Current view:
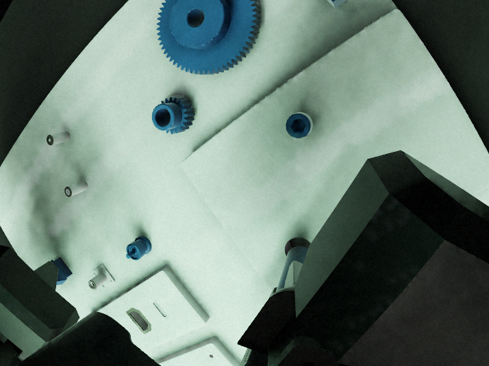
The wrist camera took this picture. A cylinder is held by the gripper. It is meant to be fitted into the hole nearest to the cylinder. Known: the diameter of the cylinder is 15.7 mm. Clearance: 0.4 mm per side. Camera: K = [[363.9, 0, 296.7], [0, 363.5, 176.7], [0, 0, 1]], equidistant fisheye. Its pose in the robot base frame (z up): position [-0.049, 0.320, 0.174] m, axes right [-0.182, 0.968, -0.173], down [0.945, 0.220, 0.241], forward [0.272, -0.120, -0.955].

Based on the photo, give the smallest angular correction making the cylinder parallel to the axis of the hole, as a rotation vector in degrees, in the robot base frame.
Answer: [3, -2, 0]
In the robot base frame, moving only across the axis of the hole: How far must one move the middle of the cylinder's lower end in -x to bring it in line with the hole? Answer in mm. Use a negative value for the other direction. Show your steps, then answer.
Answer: Move right ≈ -2.2 mm, along [0.14, 0.99, 0.00]
Move away from the camera ≈ -2.7 mm, along [0.99, -0.14, 0.00]
x: -2.2 × 0.14 + -2.7 × 0.99 = -3.0 mm
Answer: 3.0
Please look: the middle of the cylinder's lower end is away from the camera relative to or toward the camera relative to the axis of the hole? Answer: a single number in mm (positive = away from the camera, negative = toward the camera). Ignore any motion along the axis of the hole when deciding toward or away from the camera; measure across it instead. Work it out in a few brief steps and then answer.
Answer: Leading end at [300, 257], hole at [299, 250]
Gap along the axis ≈ 2.3 mm
Pushed straight in, it lands at [301, 255]
Its miss has a component of 4.1 px away from the camera
Scale that way ≈ 1.52 px/mm
Offset = 4.1 / 1.52 = 2.7 mm
Answer: 2.7
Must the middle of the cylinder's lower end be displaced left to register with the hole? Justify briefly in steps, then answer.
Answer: Leading end at [300, 257], hole at [299, 250]
Gap along the axis ≈ 2.3 mm
Pushed straight in, it lands at [301, 255]
Its miss has a component of 3.9 px right
Scale that way ≈ 1.73 px/mm
Offset = 3.9 / 1.73 = 2.3 mm
Answer: Yes
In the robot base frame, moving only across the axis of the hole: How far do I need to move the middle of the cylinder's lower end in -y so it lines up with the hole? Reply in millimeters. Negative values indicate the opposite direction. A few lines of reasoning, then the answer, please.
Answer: Move right ≈ -2.2 mm, along [0.14, 0.99, 0.00]
Move away from the camera ≈ -2.7 mm, along [0.99, -0.14, 0.00]
y: -2.2 × 0.99 + -2.7 × -0.14 = -1.8 mm
Answer: 1.8
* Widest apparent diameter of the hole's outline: 29 px
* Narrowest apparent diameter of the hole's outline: 25 px
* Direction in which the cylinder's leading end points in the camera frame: [0.12, -0.29, 0.95]
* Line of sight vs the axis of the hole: 27°
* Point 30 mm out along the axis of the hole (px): [289, 276]
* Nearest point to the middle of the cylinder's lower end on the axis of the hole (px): [298, 252]
